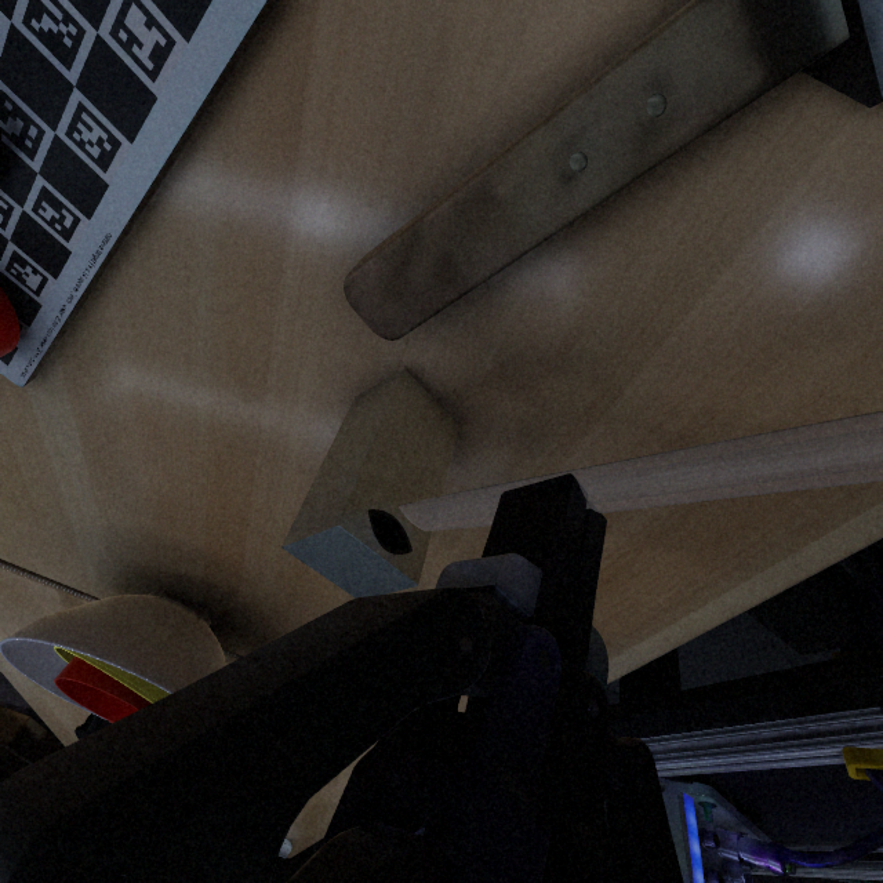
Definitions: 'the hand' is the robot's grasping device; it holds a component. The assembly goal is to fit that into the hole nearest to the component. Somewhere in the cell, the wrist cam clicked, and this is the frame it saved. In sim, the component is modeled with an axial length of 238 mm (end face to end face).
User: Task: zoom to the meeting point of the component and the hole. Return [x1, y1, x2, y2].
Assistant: [360, 440, 530, 610]
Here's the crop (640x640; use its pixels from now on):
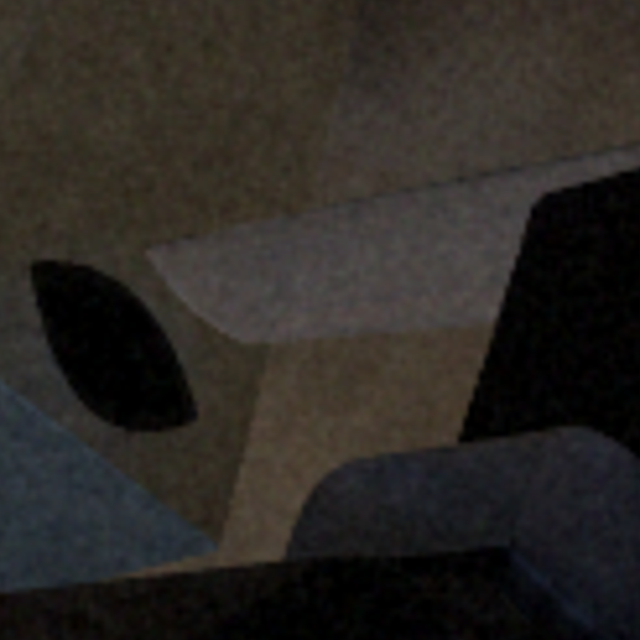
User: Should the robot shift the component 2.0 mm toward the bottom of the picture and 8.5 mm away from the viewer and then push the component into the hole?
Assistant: Not yet. That move goes the wrong way. Swing the component's back end 7° toward the top of the picture and 10° away from the viewer, pivoting on its leading end. Move the component 2.0 mm toward the bottom of the picture and 8.5 mm toward the viewer. Then push it straight in.
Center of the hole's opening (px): x=113, y=351
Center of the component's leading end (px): x=194, y=297
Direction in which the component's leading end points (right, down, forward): [-0.67, 0.20, 0.72]
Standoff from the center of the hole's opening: 3.2 mm
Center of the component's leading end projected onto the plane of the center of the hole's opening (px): x=169, y=306
